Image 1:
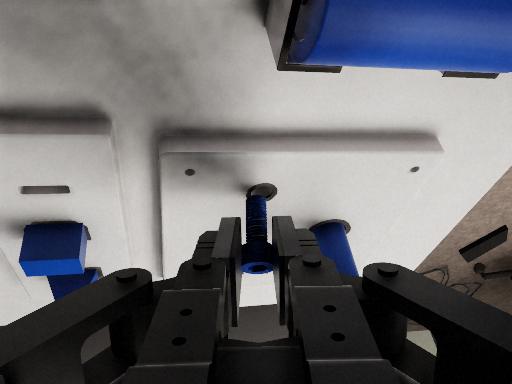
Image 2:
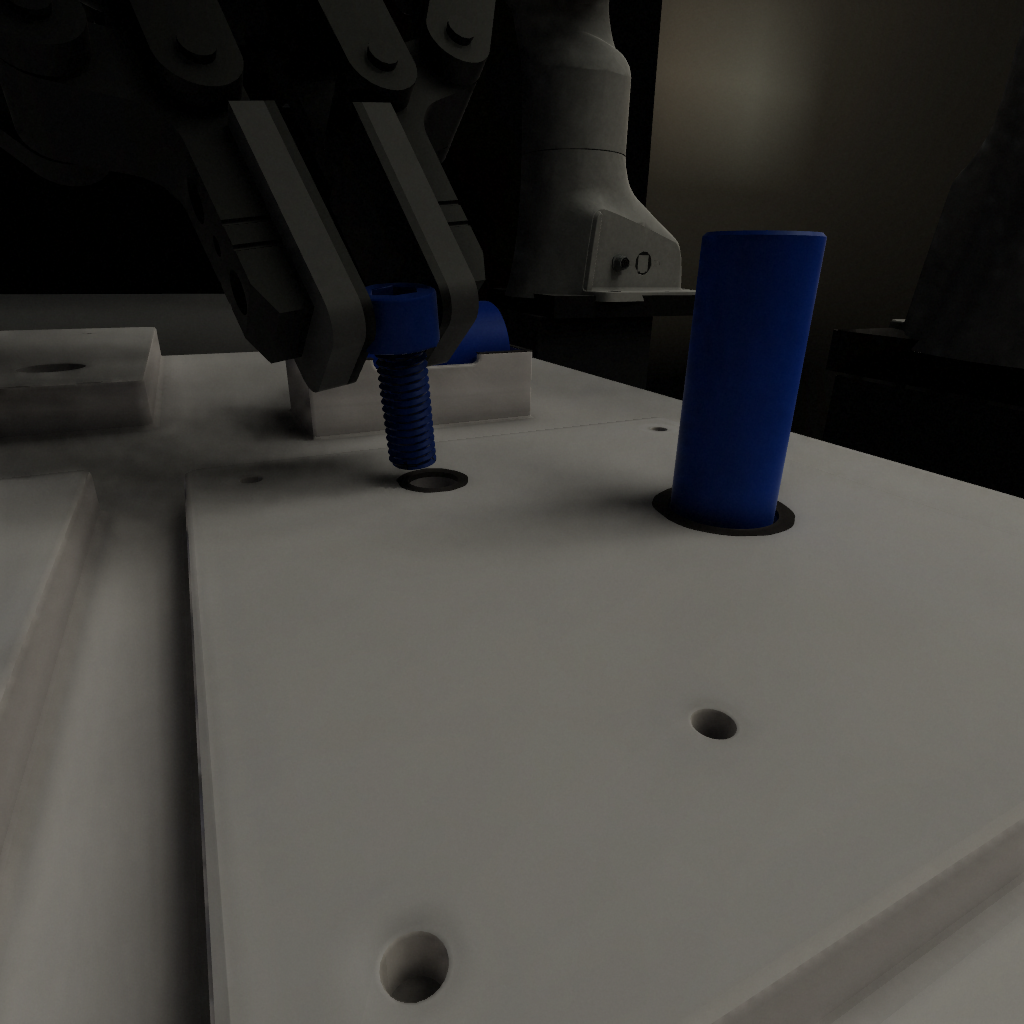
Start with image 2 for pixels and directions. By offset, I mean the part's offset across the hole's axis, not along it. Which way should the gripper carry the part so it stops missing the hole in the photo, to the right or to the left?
It should carry it to the right.
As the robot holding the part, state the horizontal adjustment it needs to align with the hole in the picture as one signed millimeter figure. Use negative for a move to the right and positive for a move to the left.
-3.4 mm
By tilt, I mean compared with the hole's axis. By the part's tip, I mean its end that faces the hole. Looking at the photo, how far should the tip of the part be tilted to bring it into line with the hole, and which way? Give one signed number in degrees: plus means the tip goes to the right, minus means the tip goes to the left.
-3°
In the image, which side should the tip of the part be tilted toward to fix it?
Left
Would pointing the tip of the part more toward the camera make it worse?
No
